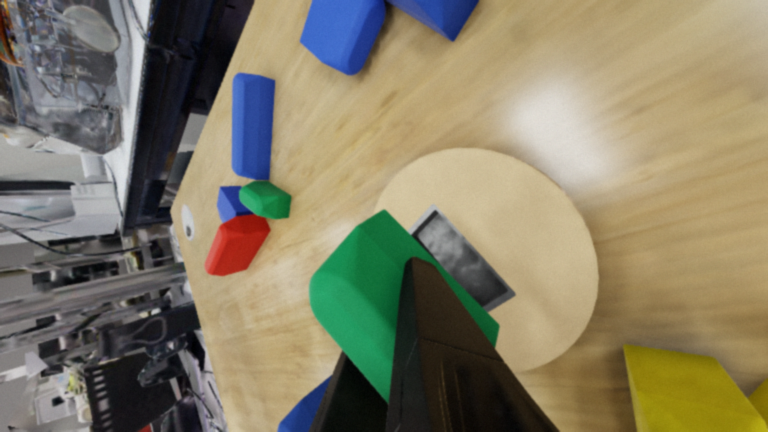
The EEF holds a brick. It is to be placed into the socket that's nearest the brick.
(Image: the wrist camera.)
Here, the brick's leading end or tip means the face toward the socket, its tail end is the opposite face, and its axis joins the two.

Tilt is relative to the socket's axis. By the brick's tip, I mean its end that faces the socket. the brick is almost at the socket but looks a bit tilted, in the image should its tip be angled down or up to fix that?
its tip should be angled down.
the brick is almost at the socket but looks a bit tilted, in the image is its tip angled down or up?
its tip is angled up.
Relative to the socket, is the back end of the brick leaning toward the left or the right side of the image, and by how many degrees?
Toward the right side, 5 degrees
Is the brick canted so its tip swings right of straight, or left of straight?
Left
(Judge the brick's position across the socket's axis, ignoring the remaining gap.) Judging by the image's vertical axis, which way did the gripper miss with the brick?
Up
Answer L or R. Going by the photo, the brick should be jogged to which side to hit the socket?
L
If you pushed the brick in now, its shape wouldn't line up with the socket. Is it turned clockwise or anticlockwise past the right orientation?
It's turned clockwise past it.
